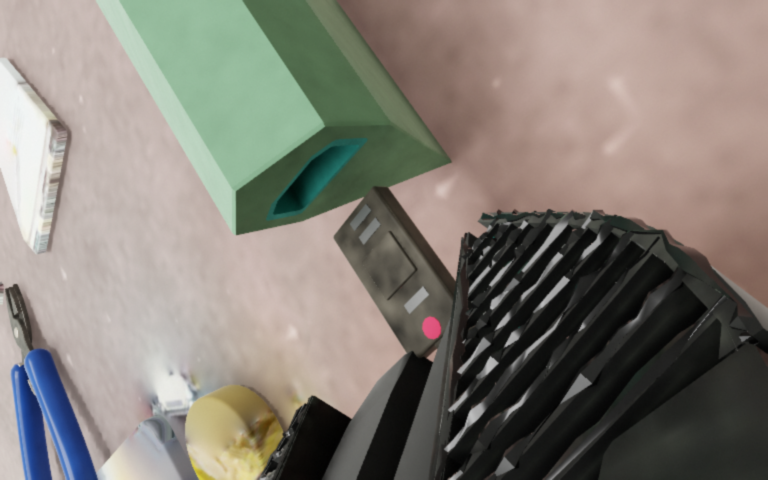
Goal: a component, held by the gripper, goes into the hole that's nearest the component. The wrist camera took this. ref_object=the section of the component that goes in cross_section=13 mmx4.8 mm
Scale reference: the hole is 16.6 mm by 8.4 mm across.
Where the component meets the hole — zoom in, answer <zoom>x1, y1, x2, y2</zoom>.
<zoom>170, 90, 490, 410</zoom>
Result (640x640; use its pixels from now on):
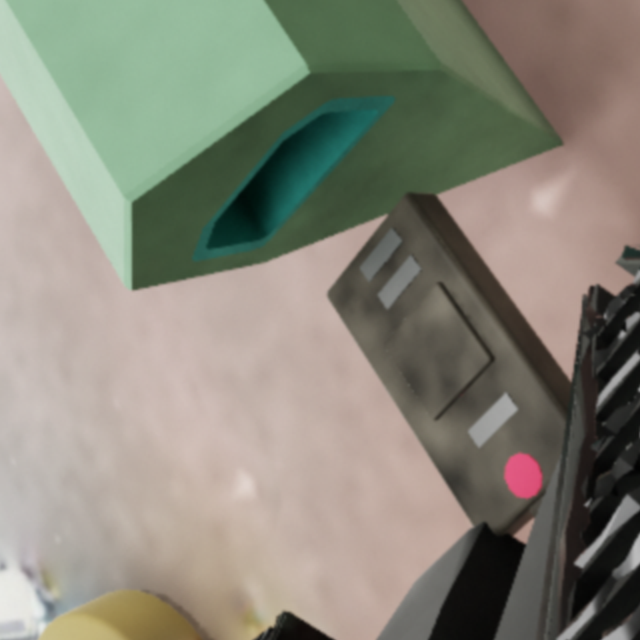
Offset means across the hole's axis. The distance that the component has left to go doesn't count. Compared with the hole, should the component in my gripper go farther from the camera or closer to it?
It should go closer to the camera.
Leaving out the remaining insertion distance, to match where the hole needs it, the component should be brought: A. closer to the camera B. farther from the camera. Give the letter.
A
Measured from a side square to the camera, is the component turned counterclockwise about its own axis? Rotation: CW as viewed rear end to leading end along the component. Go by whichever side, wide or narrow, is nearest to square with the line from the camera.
yes
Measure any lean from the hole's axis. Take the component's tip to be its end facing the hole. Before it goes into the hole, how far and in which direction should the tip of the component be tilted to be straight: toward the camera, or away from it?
11° toward the camera
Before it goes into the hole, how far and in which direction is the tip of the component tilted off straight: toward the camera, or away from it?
11° away from the camera
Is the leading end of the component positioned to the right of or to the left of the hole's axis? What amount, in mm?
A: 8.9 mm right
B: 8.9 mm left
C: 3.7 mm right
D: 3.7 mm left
C
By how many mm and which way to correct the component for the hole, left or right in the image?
3.7 mm left
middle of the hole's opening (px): (283, 182)
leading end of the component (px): (377, 243)
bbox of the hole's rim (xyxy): [206, 110, 376, 248]
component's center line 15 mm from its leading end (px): (471, 382)
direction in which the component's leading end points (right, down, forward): [-0.52, -0.76, 0.39]
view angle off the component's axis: 63°
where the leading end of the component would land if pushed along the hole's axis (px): (348, 199)
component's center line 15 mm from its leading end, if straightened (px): (473, 390)
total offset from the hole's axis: 12.0 mm
